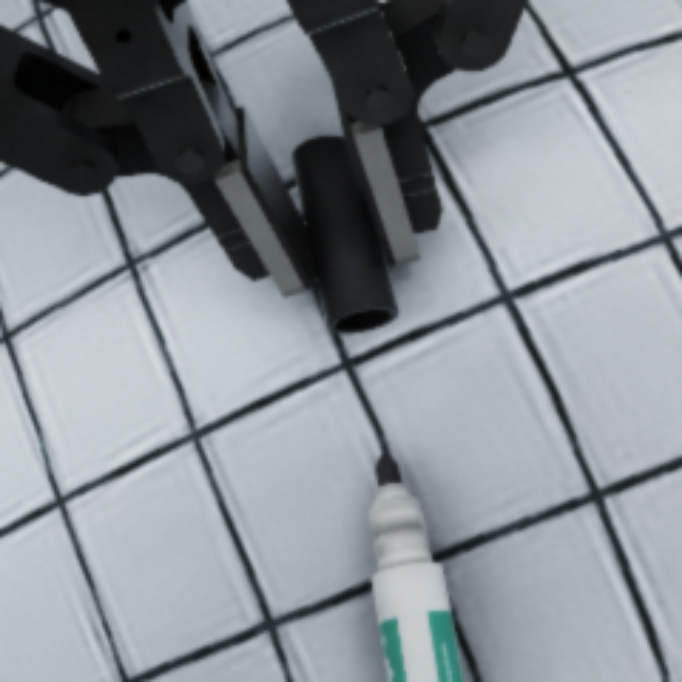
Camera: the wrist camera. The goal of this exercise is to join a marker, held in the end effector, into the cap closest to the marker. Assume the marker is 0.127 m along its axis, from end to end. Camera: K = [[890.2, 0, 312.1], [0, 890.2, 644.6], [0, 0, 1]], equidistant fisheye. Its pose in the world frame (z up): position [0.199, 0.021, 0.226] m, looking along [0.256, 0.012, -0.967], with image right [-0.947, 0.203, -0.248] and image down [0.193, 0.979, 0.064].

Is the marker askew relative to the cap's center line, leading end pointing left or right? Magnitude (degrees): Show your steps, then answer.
Leading end at (383, 452)
30 mm back along its center line: (409, 590)
If it were straight, that would be at (413, 591)
The difference has a component of 3.4 px left
At about 4.84 px/mm, that's 3.4 / 4.84 = 0.7 mm
Its tail end leans asin(0.7 / 30) = 1° that way, so its leading end points right
Final answer: 1° right

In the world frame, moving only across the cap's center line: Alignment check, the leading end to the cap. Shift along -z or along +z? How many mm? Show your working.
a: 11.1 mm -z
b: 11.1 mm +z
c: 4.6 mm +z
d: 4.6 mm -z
Move right ≈ 2.0 mm, along [-0.99, 0.00, -0.13]
Move to the far side ≈ -4.9 mm, along [0.13, 0.00, -0.99]
z: 2.0 × -0.13 + -4.9 × -0.99 = 4.6 mm
Final answer: c

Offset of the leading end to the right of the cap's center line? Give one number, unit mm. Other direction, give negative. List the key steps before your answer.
Leading end at (383, 452), cap at (363, 321)
Gap along the axis ≈ 28.0 mm
Pushed straight in, it lands at (355, 330)
Its miss has a component of 9.6 px left
Scale that way ≈ 4.68 px/mm
Offset = 9.6 / 4.68 = 2.1 mm
Final answer: -2.1

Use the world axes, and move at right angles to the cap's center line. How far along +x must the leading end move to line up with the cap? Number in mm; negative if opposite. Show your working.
Move right ≈ 2.0 mm, along [-0.99, 0.00, -0.13]
Move to the far side ≈ -4.9 mm, along [0.13, 0.00, -0.99]
x: 2.0 × -0.99 + -4.9 × 0.13 = -2.6 mm
Final answer: -2.6

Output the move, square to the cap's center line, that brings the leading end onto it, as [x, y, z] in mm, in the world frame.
[-2.7, 0.0, 4.6]

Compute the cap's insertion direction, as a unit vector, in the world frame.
[0.00, -1.00, 0.00]

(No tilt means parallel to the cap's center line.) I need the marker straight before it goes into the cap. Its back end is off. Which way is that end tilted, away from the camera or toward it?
Toward the camera.

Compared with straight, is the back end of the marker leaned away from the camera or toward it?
Toward the camera

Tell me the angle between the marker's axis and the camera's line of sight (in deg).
71

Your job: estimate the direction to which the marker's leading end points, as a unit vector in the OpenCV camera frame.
[-0.16, -0.98, 0.13]

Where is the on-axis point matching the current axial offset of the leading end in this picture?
(392, 446)
